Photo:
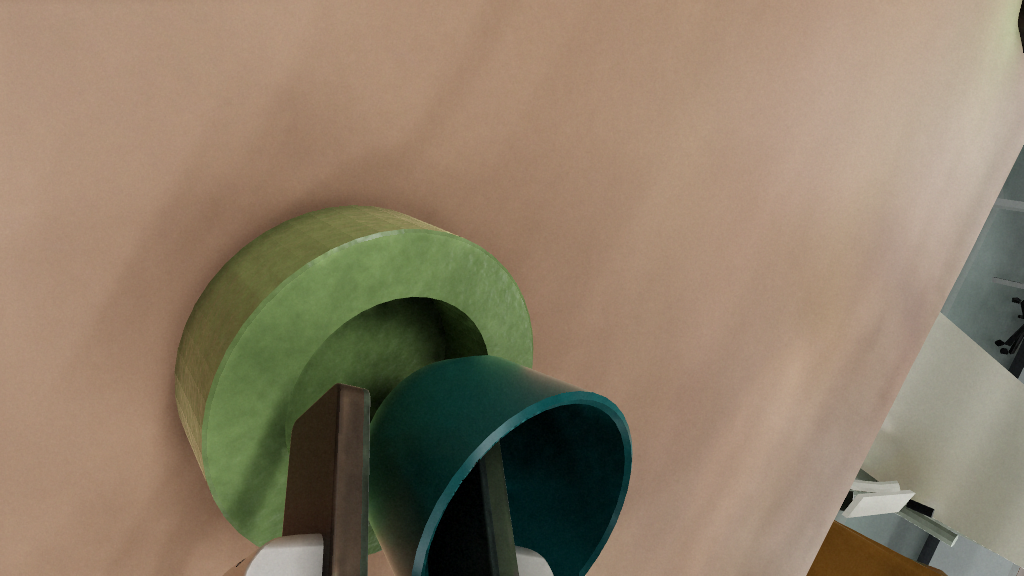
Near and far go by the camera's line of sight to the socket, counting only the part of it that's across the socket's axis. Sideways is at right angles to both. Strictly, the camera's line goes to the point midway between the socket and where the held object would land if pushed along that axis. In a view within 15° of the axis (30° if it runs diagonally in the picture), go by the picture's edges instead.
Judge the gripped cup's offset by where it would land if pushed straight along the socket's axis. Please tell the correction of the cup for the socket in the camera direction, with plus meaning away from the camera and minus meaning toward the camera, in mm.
-15 mm
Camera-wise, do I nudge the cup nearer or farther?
nearer
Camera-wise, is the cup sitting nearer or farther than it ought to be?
farther
